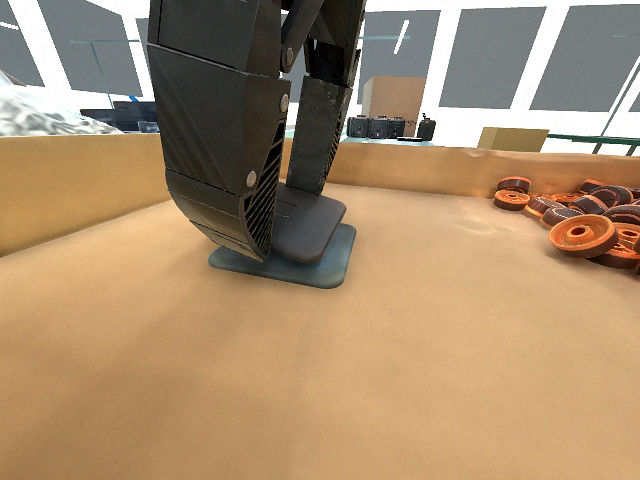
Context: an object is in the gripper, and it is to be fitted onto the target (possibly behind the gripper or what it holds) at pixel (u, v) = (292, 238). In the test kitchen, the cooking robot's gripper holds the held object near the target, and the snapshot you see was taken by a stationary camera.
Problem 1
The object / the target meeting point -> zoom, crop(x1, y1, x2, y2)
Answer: crop(170, 40, 460, 330)
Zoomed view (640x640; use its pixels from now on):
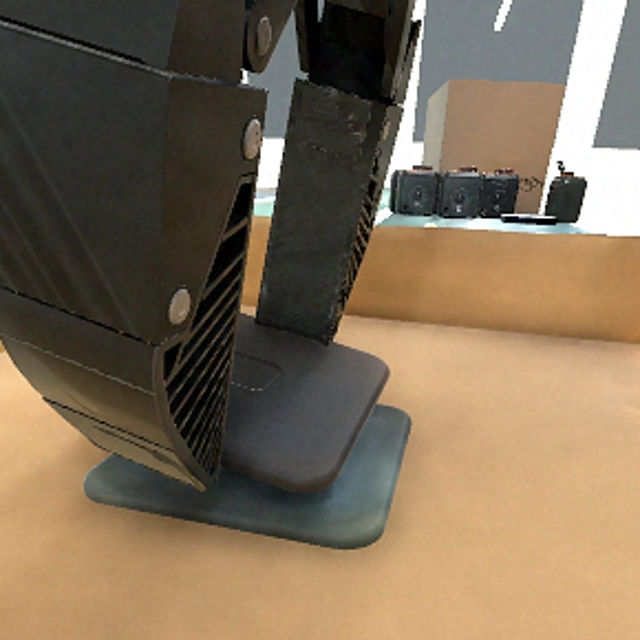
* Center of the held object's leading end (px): (242,379)
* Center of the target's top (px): (269,439)
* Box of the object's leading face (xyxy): [28, 303, 394, 504]
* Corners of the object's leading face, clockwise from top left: (28,394), (193,303), (394,368), (323,504)
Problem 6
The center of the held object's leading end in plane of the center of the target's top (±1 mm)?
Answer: No
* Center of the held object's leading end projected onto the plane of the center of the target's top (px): (244,424)
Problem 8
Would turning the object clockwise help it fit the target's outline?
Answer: No.
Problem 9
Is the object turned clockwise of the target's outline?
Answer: Yes.
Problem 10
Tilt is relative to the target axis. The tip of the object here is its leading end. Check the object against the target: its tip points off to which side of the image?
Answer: Left
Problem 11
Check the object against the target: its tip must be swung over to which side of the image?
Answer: Right
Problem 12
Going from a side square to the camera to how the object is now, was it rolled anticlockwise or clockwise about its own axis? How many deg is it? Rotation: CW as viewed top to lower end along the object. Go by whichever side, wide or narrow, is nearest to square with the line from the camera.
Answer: 23° clockwise
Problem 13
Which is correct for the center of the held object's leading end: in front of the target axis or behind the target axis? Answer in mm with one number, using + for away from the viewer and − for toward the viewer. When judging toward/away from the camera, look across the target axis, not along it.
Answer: 9.6
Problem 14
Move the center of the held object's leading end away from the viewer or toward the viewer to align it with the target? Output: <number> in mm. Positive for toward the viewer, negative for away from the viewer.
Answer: 9.6
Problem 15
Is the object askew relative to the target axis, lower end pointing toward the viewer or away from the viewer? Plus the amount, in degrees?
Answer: 9° away
